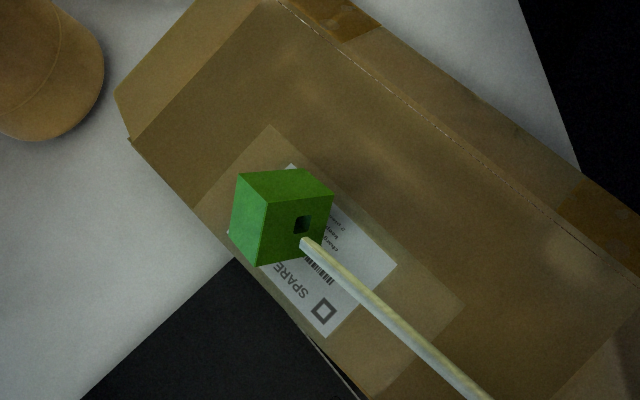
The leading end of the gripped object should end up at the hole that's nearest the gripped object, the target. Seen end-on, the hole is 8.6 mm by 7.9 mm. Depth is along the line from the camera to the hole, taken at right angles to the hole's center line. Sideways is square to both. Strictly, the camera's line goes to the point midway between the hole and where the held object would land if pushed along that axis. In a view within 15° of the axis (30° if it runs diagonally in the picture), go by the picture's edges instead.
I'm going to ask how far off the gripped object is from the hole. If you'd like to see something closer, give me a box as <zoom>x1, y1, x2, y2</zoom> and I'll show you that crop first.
<zoom>250, 190, 350, 290</zoom>
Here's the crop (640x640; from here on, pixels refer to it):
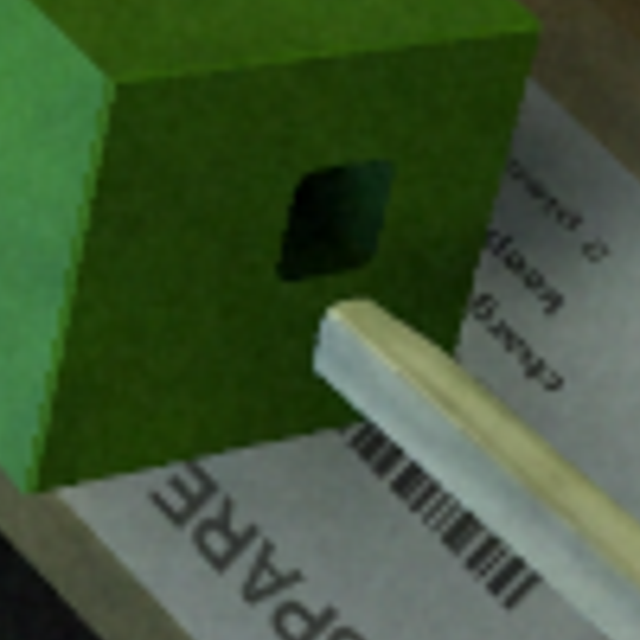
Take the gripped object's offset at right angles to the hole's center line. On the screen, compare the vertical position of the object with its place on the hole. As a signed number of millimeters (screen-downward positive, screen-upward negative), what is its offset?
+5 mm
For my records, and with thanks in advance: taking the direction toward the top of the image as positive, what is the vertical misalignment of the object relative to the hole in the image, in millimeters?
-5 mm
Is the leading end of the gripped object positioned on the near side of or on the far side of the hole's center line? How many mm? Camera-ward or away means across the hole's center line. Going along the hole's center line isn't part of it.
near side, 2 mm
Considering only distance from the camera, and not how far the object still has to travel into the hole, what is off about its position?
It is too close to the camera
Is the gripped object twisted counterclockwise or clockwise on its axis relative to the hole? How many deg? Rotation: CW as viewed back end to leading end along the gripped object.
Can't tell exactly from this view: somewhere between 12.0° clockwise and 17.0° counterclockwise. A closer look or another angle would help.
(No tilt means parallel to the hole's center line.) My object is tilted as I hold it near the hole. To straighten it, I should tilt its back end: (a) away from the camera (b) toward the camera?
b
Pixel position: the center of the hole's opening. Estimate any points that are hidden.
x=336, y=220
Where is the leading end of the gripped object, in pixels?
x=338, y=330
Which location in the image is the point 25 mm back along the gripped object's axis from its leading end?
x=607, y=571
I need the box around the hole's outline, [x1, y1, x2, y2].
[272, 156, 399, 285]
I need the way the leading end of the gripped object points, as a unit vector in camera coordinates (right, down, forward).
[-0.64, -0.50, 0.58]
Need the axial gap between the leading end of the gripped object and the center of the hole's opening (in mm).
8 mm
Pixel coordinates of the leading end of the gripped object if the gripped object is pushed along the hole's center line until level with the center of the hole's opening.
x=269, y=261
